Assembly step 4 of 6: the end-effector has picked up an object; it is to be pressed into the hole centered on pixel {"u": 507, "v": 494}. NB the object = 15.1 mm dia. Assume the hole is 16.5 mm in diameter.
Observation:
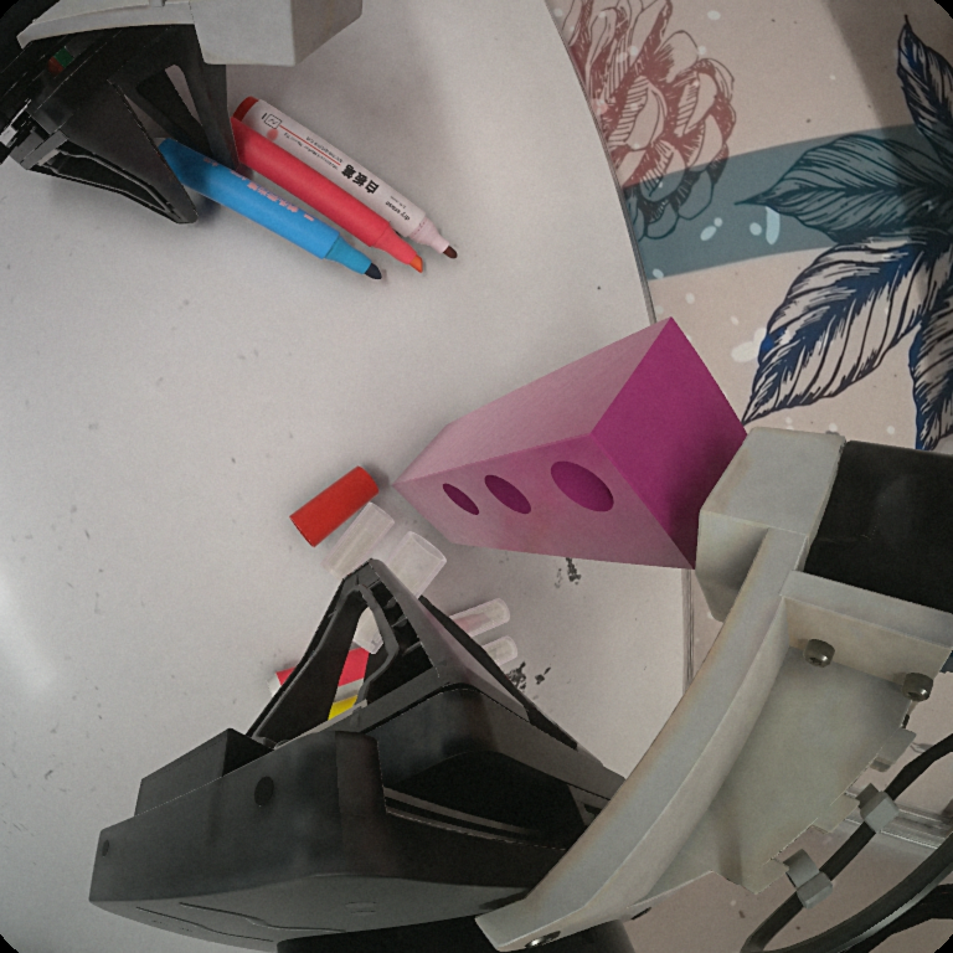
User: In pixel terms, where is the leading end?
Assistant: (427, 546)

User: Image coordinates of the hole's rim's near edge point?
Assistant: (515, 486)

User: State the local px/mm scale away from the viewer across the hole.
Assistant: 1.3

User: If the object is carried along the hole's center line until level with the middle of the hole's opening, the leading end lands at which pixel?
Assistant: (473, 491)

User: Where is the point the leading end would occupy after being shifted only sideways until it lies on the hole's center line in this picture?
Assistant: (457, 557)

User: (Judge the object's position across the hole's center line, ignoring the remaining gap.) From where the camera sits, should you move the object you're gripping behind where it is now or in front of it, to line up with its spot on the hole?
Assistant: In front

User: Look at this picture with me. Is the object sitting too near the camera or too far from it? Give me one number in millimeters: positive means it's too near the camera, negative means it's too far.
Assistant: -17.5 mm
